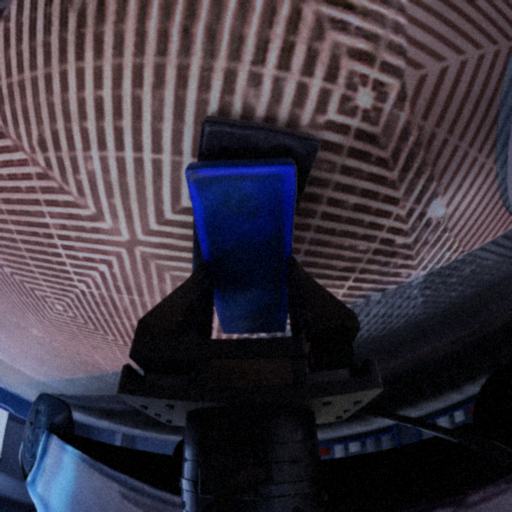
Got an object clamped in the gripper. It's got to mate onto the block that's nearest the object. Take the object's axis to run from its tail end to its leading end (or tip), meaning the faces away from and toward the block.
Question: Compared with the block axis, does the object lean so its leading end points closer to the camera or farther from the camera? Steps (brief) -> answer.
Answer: If it were straight, the object would be seen about 48° from end-on
It's seen about 42° from end-on
Its tail end leans 48 - 42 = 6° closer to the camera, so its leading end points farther from the camera
=> farther
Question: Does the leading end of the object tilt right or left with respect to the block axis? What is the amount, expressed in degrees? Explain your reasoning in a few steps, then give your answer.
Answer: Leading end at (248, 262)
10 mm back along its center line: (248, 272)
If it were straight, that would be at (248, 273)
The difference has a component of 0.0 px left
At about 1.55 px/mm, that's 0.0 / 1.55 = 0.0 mm
Its tail end leans asin(0.0 / 10) = 0° that way
=> 0°
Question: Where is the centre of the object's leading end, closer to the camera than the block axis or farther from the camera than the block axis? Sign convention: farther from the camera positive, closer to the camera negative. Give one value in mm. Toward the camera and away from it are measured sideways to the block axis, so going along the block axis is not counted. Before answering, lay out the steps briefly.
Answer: Leading end at (248, 262), block at (240, 233)
Gap along the axis ≈ 13.0 mm
Pushed straight on, it lands at (248, 248)
Its miss has a component of 14.8 px farther from the camera
Scale that way ≈ 1.06 px/mm
Offset = 14.8 / 1.06 = 14.0 mm
=> 14.0
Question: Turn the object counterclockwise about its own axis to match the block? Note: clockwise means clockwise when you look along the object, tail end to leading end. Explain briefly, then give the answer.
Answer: Across its leading end, its midline runs from (208, 263) to (289, 260)
Matched to the block, that would run from (207, 256) to (288, 267)
So it's rolled about 14° counterclockwise
=> no
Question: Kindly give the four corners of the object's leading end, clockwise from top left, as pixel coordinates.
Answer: (187, 162), (293, 155), (285, 321), (222, 324)
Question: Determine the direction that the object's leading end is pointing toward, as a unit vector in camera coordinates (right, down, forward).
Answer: [-0.02, -0.65, 0.76]
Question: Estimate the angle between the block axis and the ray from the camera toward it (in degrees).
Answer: 41°
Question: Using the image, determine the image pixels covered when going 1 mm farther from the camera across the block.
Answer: 1.1
